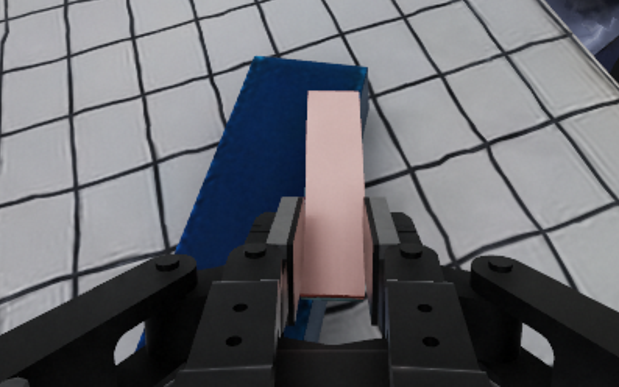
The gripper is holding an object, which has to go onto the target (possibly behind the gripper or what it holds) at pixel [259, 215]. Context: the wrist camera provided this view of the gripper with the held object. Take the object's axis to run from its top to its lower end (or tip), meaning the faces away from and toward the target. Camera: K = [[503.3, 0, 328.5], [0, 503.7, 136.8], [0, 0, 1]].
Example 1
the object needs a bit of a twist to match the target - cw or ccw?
cw

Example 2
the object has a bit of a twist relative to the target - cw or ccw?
ccw

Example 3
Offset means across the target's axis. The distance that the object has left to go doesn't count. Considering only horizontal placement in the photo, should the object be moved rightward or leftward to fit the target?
It should be moved leftward.

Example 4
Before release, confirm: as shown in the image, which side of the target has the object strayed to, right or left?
Right

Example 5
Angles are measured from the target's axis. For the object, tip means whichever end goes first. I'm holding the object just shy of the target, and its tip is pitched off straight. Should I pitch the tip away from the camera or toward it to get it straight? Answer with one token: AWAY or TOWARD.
TOWARD

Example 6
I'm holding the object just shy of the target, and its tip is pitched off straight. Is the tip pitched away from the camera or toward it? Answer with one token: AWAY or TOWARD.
AWAY
